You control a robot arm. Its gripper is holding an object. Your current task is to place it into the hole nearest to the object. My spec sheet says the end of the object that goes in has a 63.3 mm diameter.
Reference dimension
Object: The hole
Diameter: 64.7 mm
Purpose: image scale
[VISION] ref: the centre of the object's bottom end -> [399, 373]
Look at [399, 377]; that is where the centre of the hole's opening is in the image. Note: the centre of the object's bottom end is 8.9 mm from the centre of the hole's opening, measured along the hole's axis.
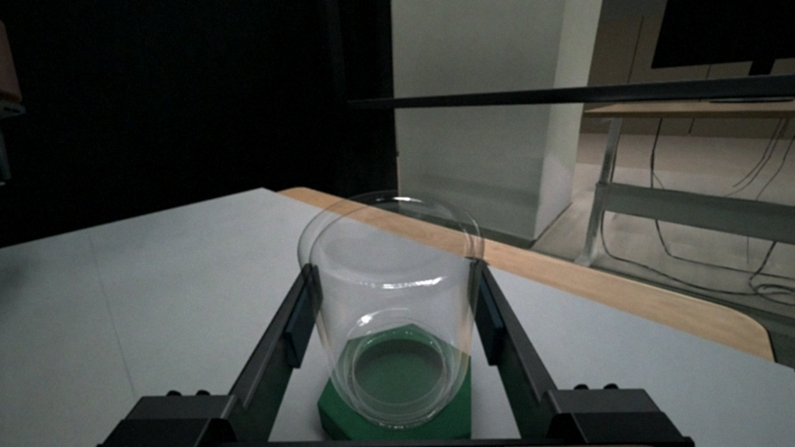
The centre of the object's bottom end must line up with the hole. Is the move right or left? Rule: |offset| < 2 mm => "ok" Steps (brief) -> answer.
Leading end at [399, 373], hole at [399, 377]
Gap along the axis ≈ 8.9 mm
Pushed straight in, it lands at [400, 384]
Its miss has a component of 0.3 px right
Scale that way ≈ 1.65 px/mm
Offset = 0.3 / 1.65 = 0.2 mm
So: ok
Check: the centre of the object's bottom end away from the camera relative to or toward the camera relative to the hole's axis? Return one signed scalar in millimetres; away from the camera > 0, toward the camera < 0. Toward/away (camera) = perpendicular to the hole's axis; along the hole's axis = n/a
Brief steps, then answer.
Leading end at [399, 373], hole at [399, 377]
Gap along the axis ≈ 8.9 mm
Pushed straight in, it lands at [400, 384]
Its miss has a component of 7.0 px toward the camera
Scale that way ≈ 1.42 px/mm
Offset = 7.0 / 1.42 = 4.9 mm
So: -4.9
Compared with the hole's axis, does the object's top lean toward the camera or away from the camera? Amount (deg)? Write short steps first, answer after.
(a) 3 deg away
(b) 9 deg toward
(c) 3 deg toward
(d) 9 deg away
Leading end at [399, 373]
50 mm back along its center line: [395, 314]
If it were straight, that would be at [395, 303]
The difference has a component of 10.3 px toward the camera
At about 1.25 px/mm, that's 10.3 / 1.25 = 8.2 mm
Its top leans asin(8.2 / 50) = 9° that way, so its leading end points away from the camera
So: b
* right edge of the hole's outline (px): [451, 373]
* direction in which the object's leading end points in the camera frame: [0.04, 0.85, 0.53]
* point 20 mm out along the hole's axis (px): [397, 352]
